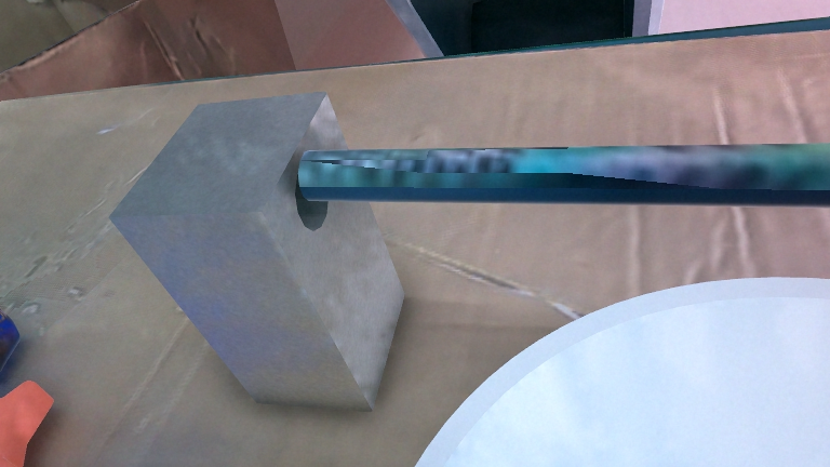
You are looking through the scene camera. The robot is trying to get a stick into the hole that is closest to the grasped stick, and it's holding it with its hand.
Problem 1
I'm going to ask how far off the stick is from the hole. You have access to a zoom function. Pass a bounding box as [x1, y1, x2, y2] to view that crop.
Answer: [220, 20, 510, 310]
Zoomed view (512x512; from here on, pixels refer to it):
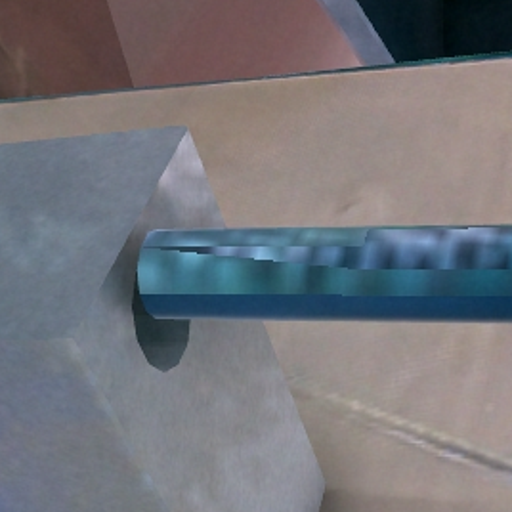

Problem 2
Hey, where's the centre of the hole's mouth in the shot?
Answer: (163, 310)

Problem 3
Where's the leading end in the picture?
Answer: (157, 274)

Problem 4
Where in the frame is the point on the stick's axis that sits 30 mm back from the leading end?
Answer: (412, 274)

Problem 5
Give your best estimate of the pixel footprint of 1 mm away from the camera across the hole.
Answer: 3.8

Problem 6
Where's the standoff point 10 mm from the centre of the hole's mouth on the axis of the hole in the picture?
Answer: (237, 307)

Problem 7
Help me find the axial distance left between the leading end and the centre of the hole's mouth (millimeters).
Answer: 3.0 mm

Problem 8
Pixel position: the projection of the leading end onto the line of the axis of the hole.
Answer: (185, 309)

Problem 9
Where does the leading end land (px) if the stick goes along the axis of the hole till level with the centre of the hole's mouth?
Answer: (133, 275)

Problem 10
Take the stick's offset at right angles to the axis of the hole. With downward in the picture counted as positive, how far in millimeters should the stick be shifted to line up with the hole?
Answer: +4.3 mm

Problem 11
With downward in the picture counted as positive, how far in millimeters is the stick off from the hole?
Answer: -4.3 mm

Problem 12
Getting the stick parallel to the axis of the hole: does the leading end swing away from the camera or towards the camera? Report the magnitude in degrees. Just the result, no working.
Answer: away, 3°

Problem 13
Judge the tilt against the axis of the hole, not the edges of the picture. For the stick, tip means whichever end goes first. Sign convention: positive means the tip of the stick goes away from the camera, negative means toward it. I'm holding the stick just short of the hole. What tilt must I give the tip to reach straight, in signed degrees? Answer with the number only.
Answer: 3

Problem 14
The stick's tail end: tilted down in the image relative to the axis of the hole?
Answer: yes

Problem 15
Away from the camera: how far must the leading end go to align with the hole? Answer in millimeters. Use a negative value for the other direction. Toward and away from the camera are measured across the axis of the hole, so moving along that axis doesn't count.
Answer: 6.7
